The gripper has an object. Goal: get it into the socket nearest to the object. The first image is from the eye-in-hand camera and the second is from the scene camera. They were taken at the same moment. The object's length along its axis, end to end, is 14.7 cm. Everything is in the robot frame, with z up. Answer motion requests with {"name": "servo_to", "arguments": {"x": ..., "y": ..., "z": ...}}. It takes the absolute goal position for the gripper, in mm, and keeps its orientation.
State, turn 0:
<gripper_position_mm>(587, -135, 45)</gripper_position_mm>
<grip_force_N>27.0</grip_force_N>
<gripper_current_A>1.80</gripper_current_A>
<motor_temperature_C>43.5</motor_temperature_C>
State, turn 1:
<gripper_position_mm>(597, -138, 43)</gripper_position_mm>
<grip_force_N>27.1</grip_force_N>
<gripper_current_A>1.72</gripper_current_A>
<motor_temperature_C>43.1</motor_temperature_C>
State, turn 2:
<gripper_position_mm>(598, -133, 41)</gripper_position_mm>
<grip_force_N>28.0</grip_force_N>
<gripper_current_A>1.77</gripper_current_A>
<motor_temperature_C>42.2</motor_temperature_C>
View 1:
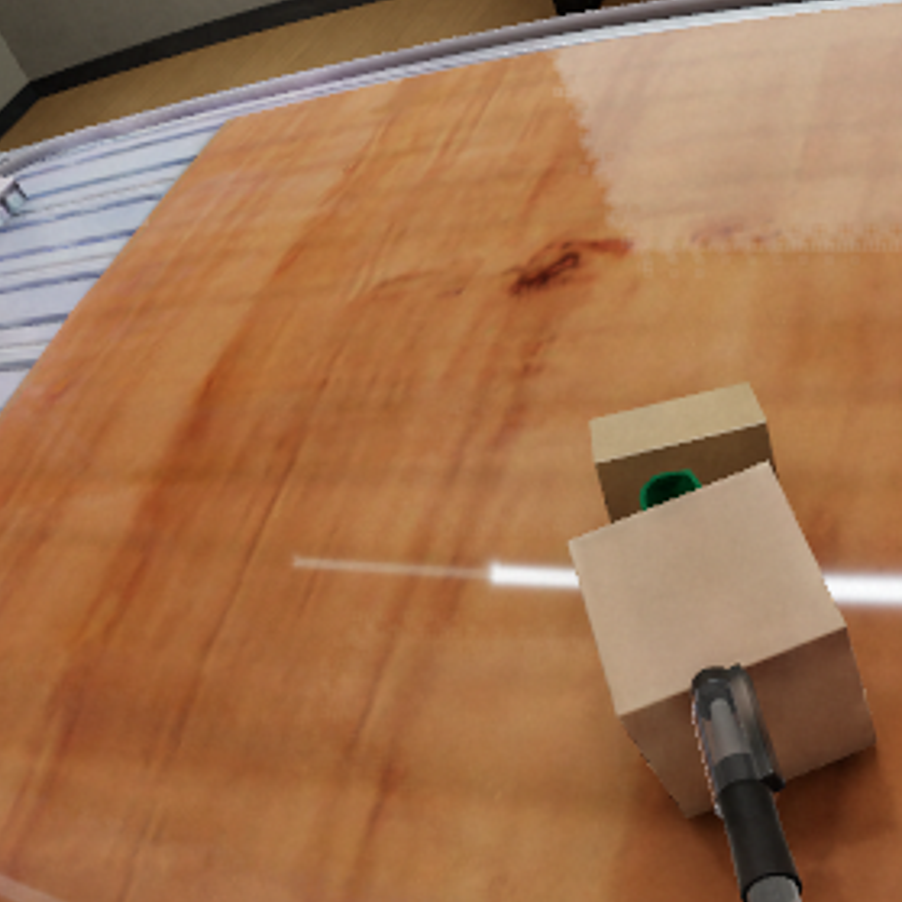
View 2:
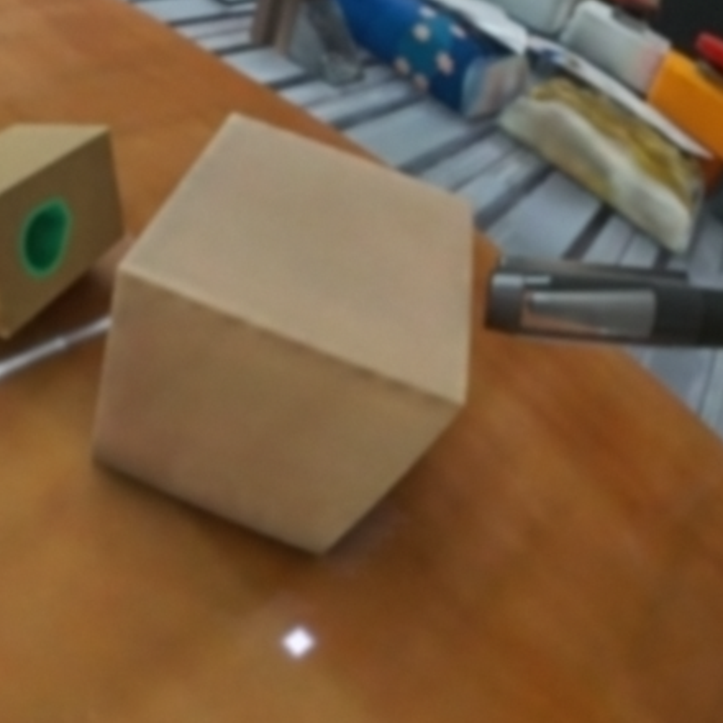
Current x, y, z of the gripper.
(598, -133, 41)
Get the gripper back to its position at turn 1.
{"name": "servo_to", "arguments": {"x": 597, "y": -138, "z": 43}}
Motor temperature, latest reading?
42.2 C
